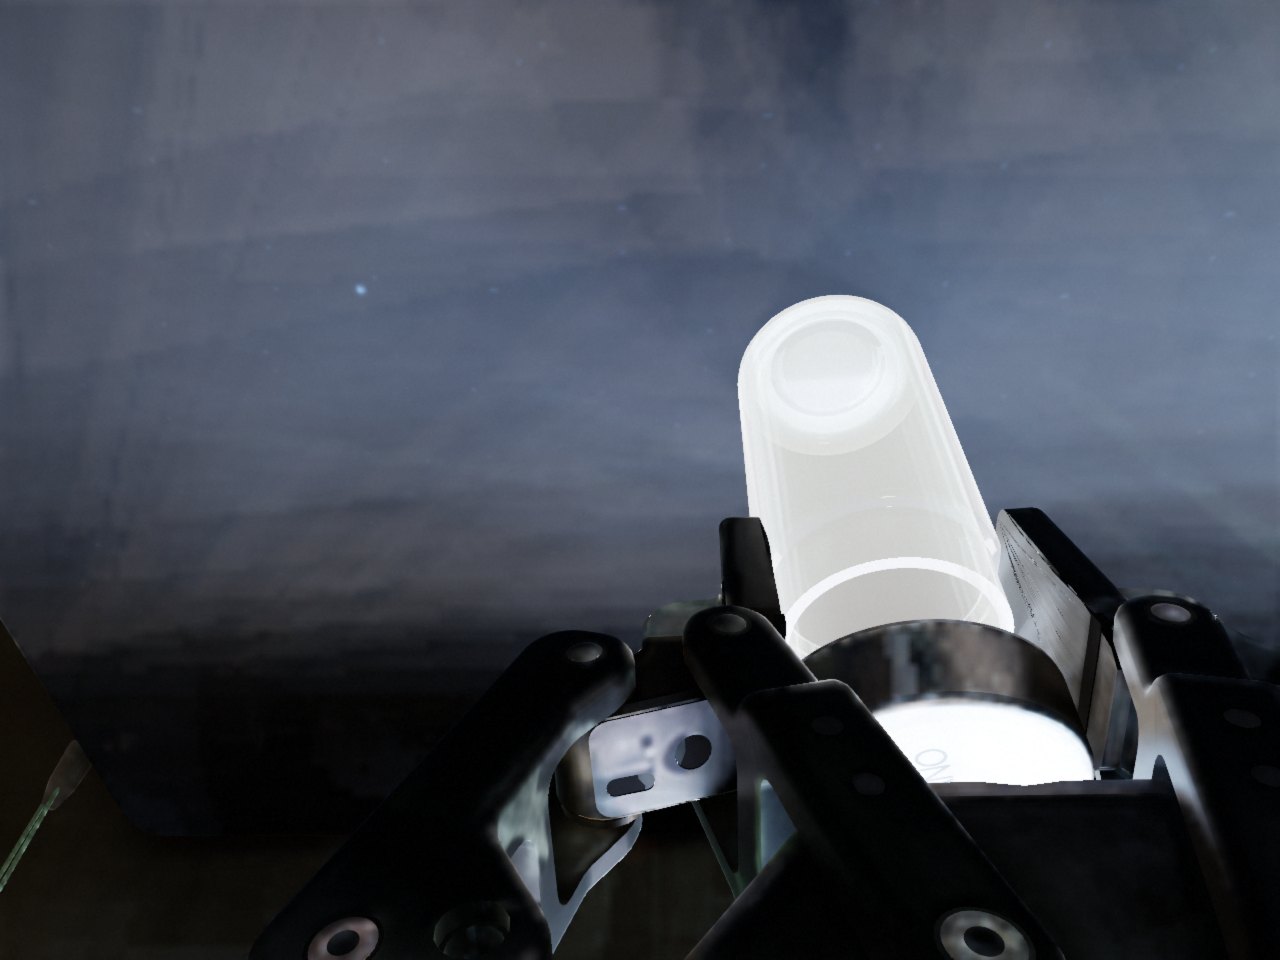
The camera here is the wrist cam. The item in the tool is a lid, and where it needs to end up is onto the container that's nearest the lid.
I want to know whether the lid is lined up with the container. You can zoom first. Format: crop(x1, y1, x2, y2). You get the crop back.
crop(770, 330, 1240, 800)
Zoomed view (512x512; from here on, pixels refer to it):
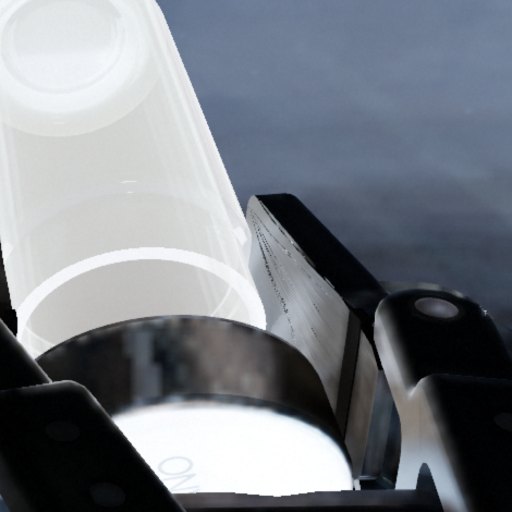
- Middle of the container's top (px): [134, 342]
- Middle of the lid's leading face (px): [154, 419]
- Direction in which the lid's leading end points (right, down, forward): [0.02, -0.65, 0.76]
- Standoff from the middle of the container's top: 17 mm
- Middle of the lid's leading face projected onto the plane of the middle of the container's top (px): [133, 331]
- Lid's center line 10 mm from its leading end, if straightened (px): [168, 481]
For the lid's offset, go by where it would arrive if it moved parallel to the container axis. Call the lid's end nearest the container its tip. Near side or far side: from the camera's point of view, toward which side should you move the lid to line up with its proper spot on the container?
Far side
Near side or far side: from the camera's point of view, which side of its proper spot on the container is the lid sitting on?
Near side
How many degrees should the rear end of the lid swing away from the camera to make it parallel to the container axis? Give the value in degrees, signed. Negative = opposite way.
-4
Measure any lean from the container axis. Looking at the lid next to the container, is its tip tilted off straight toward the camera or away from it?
Its tip is tilted off toward the camera.
